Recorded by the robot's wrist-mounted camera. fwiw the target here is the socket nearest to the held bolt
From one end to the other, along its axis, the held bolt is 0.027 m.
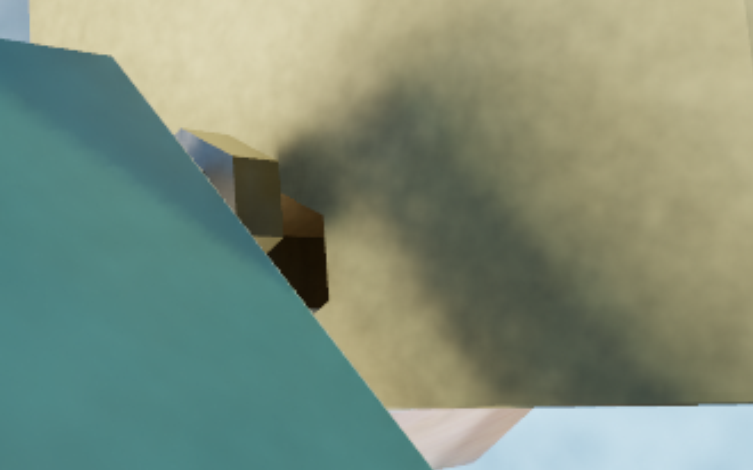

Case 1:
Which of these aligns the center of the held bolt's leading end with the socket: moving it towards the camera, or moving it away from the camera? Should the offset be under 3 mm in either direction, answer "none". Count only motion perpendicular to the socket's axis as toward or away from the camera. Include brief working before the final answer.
Leading end at (231, 207), socket at (268, 265)
Gap along the axis ≈ 7.1 mm
Pushed straight in, it lands at (291, 211)
Its miss has a component of 20.4 px towards the camera
Scale that way ≈ 9.53 px/mm
Offset = 20.4 / 9.53 = 2.1 mm
=> none
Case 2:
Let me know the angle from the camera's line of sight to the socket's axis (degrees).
40°
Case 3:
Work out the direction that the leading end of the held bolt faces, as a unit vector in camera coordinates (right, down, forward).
[0.66, 0.07, 0.75]
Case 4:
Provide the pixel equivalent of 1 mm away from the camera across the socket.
9.4
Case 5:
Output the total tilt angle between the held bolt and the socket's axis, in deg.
0°
